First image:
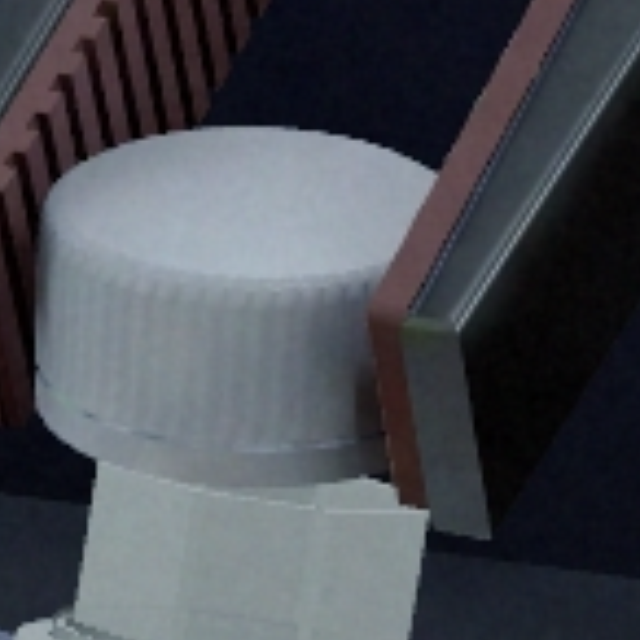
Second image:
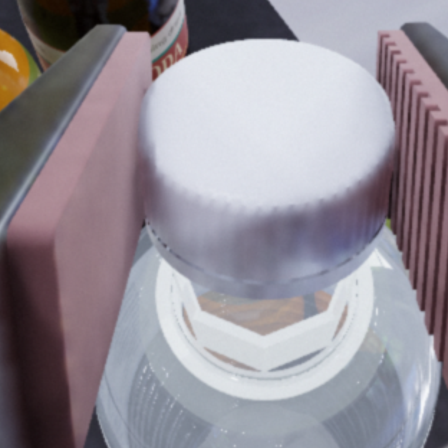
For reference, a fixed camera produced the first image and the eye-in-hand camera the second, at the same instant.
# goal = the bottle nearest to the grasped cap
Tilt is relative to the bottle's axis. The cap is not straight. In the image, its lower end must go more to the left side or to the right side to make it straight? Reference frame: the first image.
left
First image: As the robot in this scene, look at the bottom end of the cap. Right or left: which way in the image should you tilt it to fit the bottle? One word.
left
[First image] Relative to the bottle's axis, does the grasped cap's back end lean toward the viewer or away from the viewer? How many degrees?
17° toward
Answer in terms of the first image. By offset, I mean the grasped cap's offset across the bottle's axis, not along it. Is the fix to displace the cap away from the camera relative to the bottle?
Yes
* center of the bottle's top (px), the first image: (263, 479)
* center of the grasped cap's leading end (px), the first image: (251, 398)
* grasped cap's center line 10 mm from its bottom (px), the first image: (254, 267)
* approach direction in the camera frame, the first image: [-0.15, 0.99, 0.07]
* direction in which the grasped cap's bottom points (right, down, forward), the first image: [-0.01, 0.93, 0.36]
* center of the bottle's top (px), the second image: (264, 251)
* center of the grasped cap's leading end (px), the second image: (265, 201)
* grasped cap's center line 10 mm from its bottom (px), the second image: (265, 142)
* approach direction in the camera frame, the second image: [0.00, 0.48, 0.88]
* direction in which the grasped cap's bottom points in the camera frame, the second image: [0.00, 0.73, 0.68]
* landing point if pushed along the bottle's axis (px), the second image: (265, 221)
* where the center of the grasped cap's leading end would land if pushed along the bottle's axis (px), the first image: (238, 482)
